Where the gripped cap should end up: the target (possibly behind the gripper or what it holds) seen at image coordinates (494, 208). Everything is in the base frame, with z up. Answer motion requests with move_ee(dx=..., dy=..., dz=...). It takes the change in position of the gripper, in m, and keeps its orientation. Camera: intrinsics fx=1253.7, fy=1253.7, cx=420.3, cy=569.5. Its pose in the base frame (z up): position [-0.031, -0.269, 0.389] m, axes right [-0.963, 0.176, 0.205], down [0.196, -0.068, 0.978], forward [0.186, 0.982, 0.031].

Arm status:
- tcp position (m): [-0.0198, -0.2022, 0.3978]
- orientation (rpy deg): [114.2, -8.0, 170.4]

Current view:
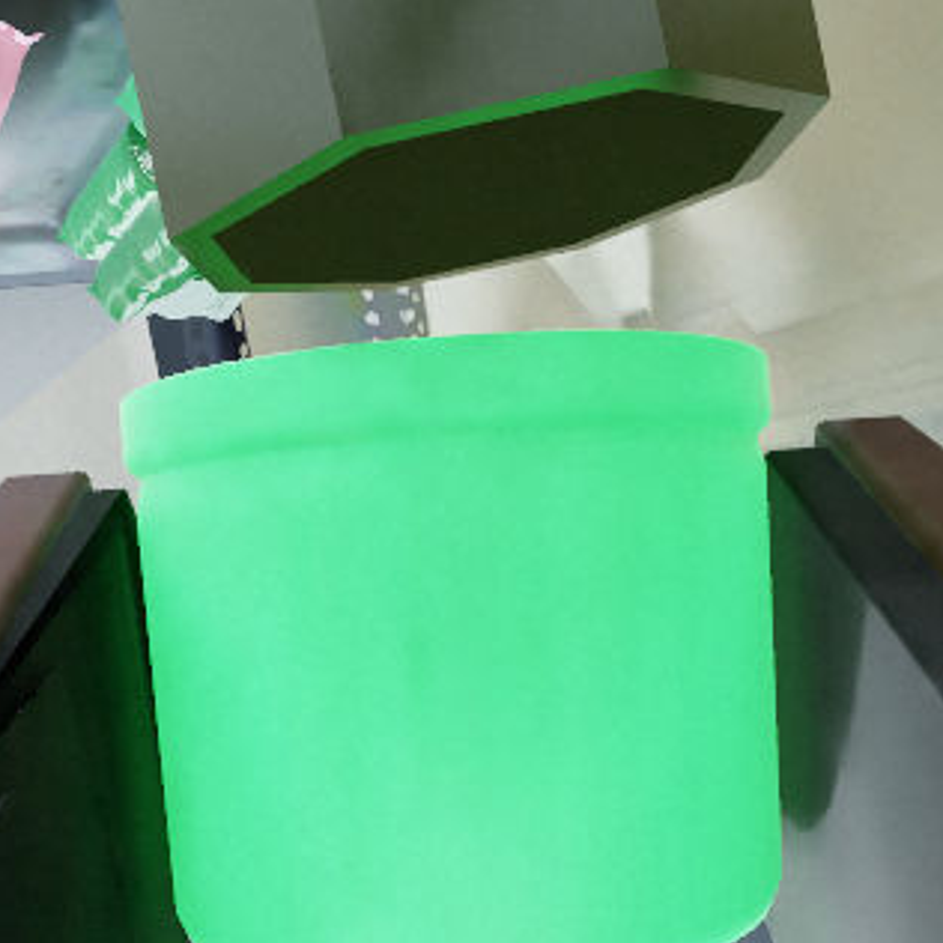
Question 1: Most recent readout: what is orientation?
[114.2, -8.0, 170.4]
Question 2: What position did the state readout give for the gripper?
[-0.0198, -0.2022, 0.3978]
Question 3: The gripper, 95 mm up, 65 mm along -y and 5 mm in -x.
move_ee(dx=-0.0050, dy=-0.0650, dz=0.0950)
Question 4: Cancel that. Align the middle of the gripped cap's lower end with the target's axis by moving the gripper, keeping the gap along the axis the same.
move_ee(dx=-0.0050, dy=-0.0116, dz=0.0000)
